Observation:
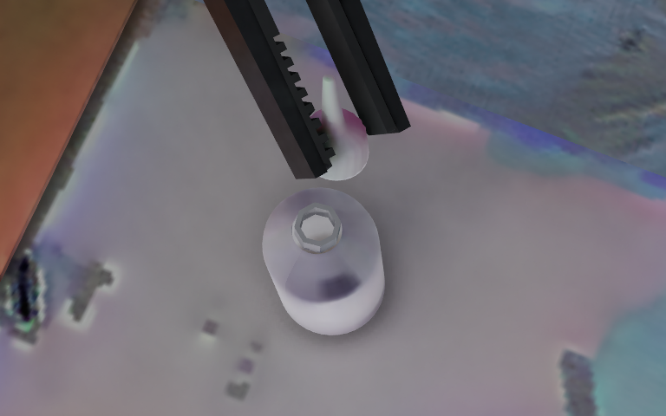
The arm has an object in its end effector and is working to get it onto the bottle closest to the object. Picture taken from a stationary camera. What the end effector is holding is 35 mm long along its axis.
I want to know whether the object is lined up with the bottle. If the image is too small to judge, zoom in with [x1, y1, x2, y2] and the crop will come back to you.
[150, 0, 440, 290]
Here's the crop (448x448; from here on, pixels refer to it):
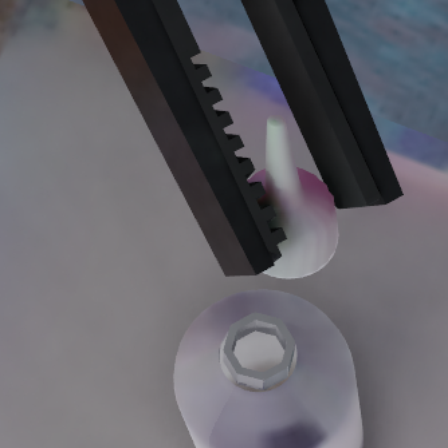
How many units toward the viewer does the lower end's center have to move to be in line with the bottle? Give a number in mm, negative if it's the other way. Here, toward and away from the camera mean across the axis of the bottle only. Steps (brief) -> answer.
Lower end at x=288, y=238, bottle at x=259, y=345
Gap along the axis ≈ 34.4 mm
Pushed straight on, it lands at x=284, y=306
Its miss has a component of 40.8 px away from the viewer
Scale that way ≈ 5.34 px/mm
Offset = 40.8 / 5.34 = 7.6 mm
Final answer: 7.6
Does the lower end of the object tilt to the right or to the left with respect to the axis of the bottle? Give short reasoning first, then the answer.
Lower end at x=288, y=238
30 mm back along its center line: x=280, y=136
If it were straight, that would be at x=293, y=169
The difference has a component of 14.7 px to the left
At about 6.54 px/mm, that's 14.7 / 6.54 = 2.2 mm
Its tail end leans asin(2.2 / 30) = 4° that way, so its lower end points to the right
Final answer: Right
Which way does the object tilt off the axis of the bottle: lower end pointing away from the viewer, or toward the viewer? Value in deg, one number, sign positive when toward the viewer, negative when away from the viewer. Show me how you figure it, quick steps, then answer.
If it were straight, the object would be seen about 21° from end-on
It's seen about 32° from end-on
Its tail end leans 32 - 21 = 11° away from the viewer, so its lower end points toward the viewer
Final answer: 11
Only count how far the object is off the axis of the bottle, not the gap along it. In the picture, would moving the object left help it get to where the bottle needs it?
Yes
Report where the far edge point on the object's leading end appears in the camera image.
x=291, y=195
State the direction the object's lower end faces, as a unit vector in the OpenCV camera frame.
[0.04, 0.49, 0.87]
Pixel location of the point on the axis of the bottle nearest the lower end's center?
x=261, y=281
